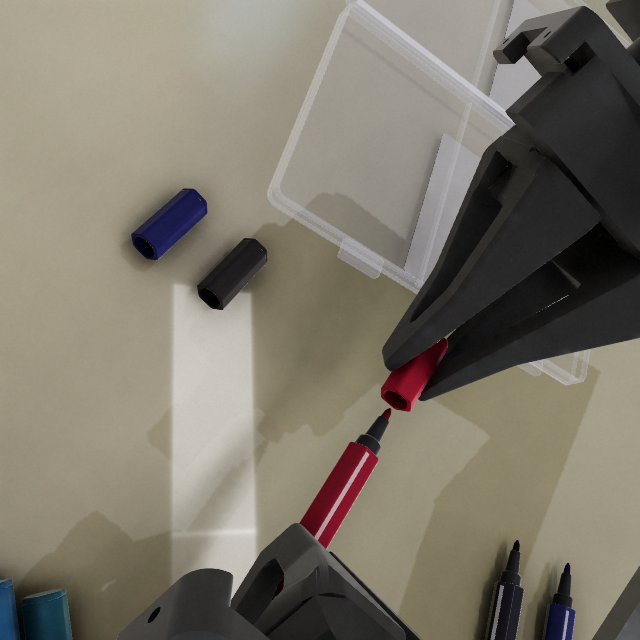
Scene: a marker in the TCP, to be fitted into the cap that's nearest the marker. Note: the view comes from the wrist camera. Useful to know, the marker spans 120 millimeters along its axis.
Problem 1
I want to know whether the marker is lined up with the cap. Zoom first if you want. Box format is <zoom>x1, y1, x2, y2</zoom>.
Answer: <zoom>310, 340, 450, 480</zoom>
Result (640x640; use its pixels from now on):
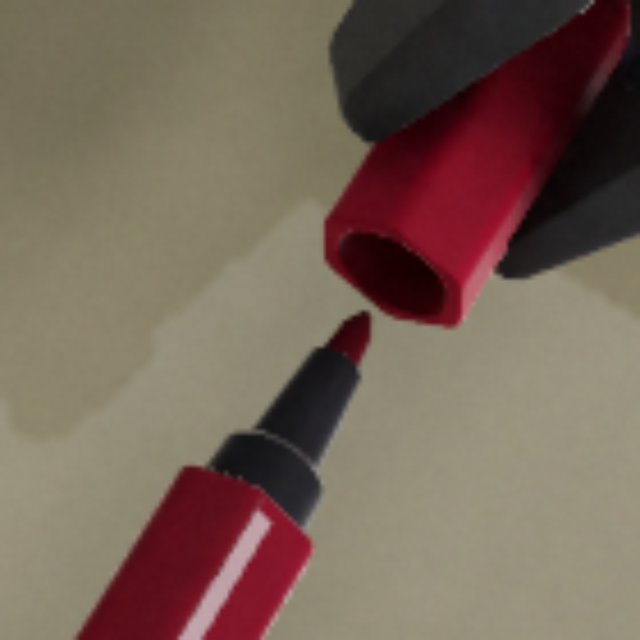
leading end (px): (368, 311)
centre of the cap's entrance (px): (391, 274)
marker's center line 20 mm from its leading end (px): (225, 547)
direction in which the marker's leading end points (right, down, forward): [0.51, -0.69, 0.51]
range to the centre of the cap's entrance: 23.4 cm
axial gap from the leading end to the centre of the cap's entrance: 2.4 mm
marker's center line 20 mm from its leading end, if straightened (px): (220, 547)
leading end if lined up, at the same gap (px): (373, 301)
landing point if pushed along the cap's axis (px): (385, 284)
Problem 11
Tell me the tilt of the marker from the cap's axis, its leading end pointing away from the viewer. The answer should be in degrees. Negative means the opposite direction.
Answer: 1
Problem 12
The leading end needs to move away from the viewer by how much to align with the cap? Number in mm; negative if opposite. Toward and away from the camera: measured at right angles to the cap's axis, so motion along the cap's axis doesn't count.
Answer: -1.7
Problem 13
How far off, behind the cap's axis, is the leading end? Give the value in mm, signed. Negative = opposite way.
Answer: 1.7
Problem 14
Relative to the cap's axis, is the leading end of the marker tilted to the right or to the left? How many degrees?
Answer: left, 1°
